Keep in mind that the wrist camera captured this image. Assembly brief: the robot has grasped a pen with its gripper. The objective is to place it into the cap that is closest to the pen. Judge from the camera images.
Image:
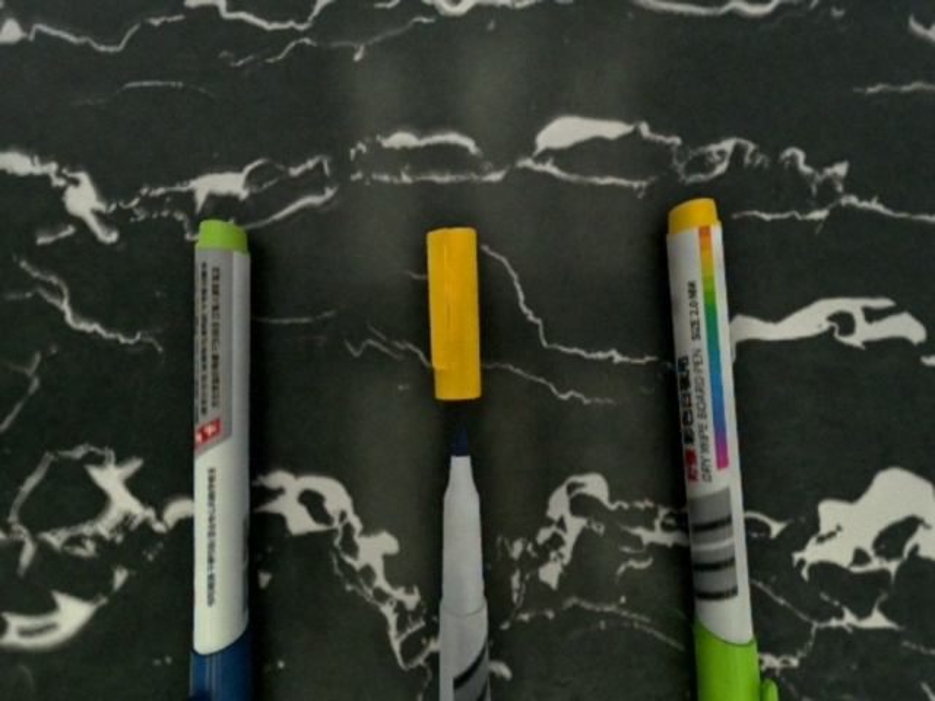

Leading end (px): [460, 423]
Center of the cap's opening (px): [458, 396]
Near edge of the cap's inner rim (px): [458, 399]
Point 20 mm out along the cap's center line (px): [461, 479]
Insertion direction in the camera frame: [-0.04, -1.00, 0.04]
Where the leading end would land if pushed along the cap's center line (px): [458, 396]
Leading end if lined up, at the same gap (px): [459, 423]
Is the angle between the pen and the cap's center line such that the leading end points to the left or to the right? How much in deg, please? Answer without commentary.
1.4° right
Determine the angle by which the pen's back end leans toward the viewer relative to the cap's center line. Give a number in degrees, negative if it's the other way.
10.9
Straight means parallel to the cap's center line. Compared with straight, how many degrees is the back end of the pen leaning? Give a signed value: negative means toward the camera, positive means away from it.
-10.9°
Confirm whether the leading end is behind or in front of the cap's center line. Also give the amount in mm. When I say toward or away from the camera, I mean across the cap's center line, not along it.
Unclear from this view: probably between 10.0 mm in front and 3.0 mm behind. A closer look or another angle would help.
